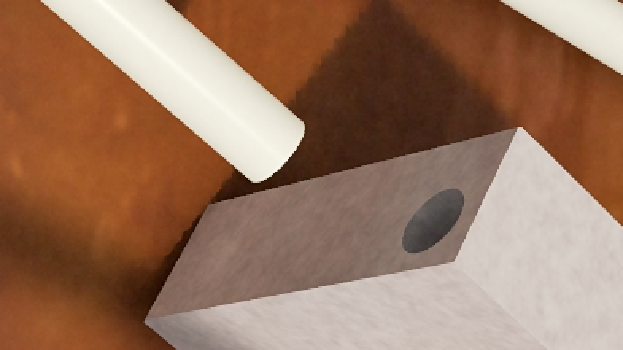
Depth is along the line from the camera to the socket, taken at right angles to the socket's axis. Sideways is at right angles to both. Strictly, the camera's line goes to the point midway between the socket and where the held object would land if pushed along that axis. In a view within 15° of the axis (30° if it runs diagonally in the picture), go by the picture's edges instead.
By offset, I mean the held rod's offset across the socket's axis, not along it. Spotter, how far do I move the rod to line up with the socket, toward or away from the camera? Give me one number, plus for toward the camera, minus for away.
+2.7 mm
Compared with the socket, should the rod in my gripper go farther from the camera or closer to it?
It should go closer to the camera.
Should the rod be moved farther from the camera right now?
No
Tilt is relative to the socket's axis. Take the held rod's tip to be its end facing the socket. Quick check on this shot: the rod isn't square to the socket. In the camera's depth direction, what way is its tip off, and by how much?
Toward the camera, 5°
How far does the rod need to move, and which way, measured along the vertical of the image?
11.1 mm toward the top
